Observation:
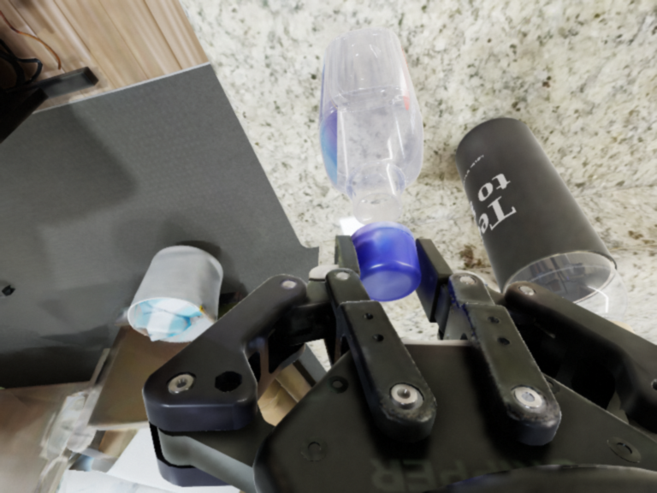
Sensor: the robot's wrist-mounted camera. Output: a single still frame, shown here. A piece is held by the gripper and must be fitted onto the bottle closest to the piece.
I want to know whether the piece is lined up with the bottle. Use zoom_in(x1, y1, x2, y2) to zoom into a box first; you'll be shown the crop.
zoom_in(280, 150, 440, 310)
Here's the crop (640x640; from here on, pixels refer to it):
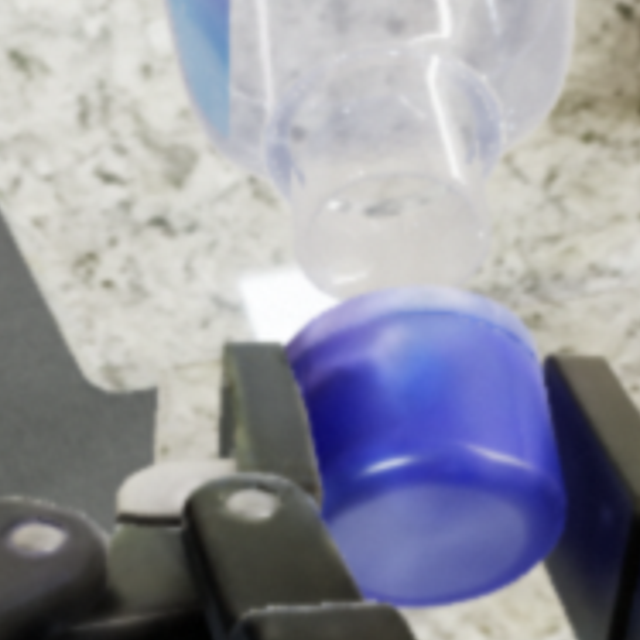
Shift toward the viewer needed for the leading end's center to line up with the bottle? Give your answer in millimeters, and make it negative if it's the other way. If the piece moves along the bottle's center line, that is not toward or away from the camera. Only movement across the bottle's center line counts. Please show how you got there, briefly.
Leading end at x=404, y=376, bottle at x=392, y=241
Gap along the axis ≈ 24.7 mm
Pushed straight on, it lands at x=390, y=231
Its miss has a component of 9.6 px toward the viewer
Scale that way ≈ 5.75 px/mm
Offset = 9.6 / 5.75 = 1.7 mm
Final answer: -1.7
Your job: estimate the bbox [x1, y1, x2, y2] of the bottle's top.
[294, 165, 491, 309]
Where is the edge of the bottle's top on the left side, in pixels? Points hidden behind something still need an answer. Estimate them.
x=294, y=252
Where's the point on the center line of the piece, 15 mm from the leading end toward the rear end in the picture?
x=418, y=480
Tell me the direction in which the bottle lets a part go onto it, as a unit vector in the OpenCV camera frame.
[0.02, -0.75, 0.66]
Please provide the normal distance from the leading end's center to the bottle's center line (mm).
1.7
